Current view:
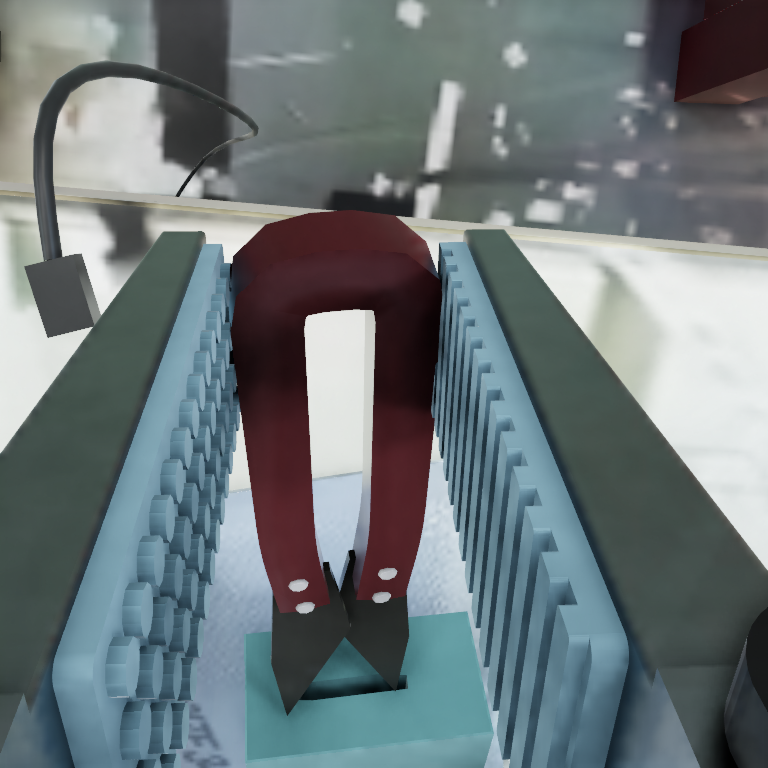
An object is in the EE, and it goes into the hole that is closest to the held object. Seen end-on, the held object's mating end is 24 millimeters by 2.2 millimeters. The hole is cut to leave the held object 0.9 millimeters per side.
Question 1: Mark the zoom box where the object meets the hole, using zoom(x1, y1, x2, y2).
zoom(180, 428, 520, 768)
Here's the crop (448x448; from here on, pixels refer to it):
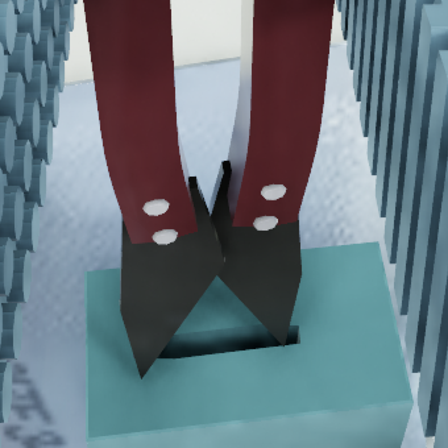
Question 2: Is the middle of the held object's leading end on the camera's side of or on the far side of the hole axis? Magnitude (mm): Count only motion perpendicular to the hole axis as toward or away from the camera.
3 mm to the camera's side
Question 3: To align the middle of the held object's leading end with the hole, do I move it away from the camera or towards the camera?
Away
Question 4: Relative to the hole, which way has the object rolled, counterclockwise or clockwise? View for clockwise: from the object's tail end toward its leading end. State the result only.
Counterclockwise
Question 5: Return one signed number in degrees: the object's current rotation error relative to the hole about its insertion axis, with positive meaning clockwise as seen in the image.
-7
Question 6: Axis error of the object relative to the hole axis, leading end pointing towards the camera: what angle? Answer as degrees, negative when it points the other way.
0
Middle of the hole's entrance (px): (217, 341)
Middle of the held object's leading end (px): (212, 358)
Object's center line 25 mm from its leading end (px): (211, 276)
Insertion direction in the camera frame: [-0.02, 0.71, 0.71]
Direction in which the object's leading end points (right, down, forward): [-0.03, 0.71, 0.70]
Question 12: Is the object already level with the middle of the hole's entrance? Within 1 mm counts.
Yes
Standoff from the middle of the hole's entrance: 0 mm
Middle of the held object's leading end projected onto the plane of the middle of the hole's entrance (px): (212, 358)
